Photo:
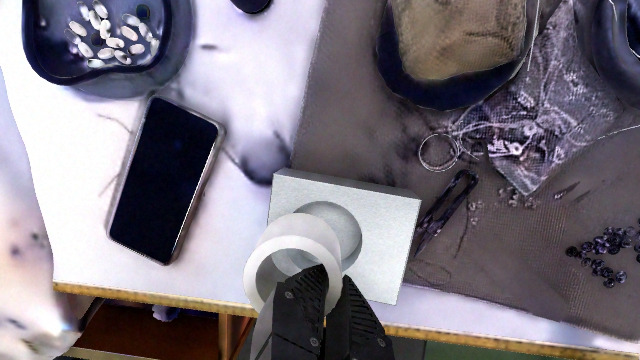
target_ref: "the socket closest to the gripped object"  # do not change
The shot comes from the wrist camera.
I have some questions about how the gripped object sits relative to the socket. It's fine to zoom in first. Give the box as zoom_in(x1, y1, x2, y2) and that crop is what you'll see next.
zoom_in(180, 100, 410, 330)
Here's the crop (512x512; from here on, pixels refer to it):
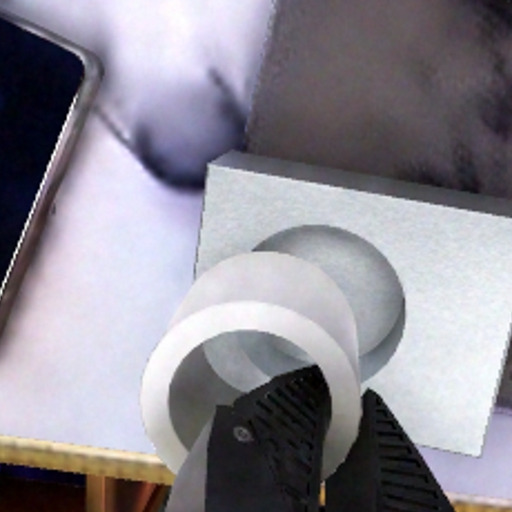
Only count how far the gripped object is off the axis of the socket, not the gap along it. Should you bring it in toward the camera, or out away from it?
In toward the camera
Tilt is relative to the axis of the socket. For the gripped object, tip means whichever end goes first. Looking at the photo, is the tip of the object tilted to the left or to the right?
To the left.
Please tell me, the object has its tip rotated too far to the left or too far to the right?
Too far to the left.
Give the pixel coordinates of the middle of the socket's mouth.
(316, 310)
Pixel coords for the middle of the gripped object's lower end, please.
(266, 336)
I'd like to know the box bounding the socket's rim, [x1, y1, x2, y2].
[229, 224, 406, 392]
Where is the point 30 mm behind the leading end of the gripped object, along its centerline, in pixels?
(256, 379)
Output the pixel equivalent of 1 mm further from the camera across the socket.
2.5
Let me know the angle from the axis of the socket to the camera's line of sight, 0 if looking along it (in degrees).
23°
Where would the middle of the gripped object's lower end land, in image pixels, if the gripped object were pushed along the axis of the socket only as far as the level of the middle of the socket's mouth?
(275, 315)
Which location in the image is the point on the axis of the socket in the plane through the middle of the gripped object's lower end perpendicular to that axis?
(311, 331)
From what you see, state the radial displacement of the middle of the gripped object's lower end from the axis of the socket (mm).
16.4 mm
